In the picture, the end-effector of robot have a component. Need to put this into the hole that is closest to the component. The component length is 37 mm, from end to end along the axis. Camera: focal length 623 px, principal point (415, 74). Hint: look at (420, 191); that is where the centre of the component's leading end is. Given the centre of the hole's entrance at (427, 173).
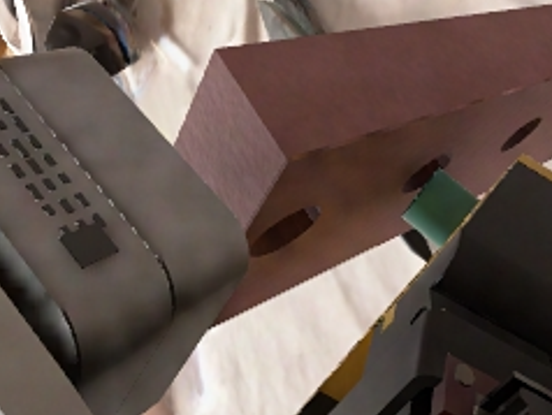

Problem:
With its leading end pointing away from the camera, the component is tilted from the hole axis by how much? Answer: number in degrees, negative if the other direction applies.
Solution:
-14
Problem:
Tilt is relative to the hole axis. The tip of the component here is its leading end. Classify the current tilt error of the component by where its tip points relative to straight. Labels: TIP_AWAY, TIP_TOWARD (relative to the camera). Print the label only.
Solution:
TIP_TOWARD
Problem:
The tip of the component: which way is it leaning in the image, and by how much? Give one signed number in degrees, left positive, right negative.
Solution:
14°
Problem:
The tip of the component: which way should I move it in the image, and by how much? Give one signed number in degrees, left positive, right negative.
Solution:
-14°
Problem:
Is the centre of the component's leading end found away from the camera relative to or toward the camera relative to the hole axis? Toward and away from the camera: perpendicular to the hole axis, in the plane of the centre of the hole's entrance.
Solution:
toward
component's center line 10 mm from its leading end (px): (452, 217)
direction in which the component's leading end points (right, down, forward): [-0.78, -0.61, 0.11]
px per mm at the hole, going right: 3.8
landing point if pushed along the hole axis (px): (406, 173)
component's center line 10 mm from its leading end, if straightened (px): (444, 224)
